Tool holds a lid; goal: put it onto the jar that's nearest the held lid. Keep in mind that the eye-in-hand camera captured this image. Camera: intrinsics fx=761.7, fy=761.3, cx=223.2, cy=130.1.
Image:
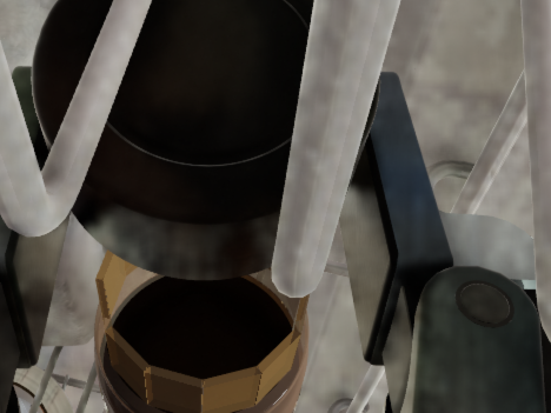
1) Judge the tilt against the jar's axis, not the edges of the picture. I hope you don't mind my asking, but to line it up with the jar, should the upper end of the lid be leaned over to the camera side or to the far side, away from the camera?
Far side
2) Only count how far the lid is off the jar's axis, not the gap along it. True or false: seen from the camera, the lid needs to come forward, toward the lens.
True
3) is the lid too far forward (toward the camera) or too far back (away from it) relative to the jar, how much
too far back, 4.7 mm
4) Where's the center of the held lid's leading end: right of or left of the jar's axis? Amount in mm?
left, 0.4 mm
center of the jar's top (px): x=203, y=280
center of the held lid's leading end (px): x=206, y=134
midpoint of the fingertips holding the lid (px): x=205, y=108
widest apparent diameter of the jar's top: 213 px
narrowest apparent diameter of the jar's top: 192 px
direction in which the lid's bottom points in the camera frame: [-0.04, 0.51, 0.86]
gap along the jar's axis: 36.6 mm
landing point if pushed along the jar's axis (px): x=202, y=257
